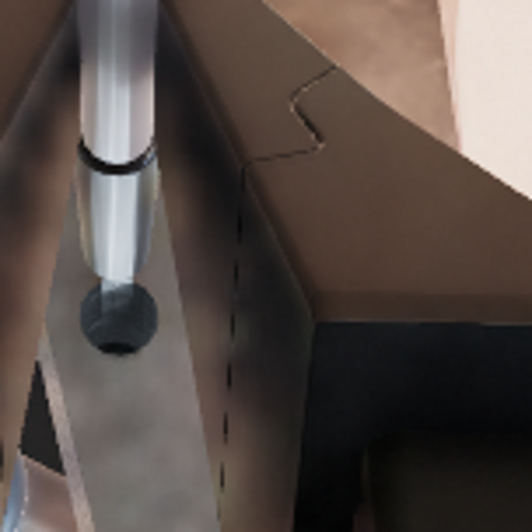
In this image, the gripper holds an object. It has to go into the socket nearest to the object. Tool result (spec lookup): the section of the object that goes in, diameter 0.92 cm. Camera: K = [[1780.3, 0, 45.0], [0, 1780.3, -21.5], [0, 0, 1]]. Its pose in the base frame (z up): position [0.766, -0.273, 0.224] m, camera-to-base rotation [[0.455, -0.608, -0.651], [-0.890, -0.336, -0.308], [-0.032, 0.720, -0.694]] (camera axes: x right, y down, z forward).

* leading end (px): (116, 252)
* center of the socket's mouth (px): (118, 316)
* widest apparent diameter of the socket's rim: 80 px
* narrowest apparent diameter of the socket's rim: 76 px
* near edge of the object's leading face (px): (114, 284)
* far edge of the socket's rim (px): (120, 278)
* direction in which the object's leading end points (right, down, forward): [0.03, 0.44, 0.90]
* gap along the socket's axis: 8.3 mm
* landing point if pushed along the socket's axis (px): (115, 274)
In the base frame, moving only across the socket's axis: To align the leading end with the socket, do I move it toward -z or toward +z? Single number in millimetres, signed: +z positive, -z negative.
5.6
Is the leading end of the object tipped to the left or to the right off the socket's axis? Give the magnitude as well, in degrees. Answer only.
right, 1°
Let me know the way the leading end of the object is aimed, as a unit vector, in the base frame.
[-0.84, -0.45, -0.31]
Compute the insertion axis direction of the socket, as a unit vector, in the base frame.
[-0.86, -0.45, -0.26]
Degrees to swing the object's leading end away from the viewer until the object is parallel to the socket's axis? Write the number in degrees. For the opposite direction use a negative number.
-3
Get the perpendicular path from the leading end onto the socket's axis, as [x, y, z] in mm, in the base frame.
[-1.1, -1.2, 5.6]
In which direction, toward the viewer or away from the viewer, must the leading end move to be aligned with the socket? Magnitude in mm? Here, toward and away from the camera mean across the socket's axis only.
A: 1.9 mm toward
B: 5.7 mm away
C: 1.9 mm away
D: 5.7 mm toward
D
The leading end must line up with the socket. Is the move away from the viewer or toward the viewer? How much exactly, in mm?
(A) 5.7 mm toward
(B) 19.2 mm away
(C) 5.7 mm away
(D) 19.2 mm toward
A
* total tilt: 3°
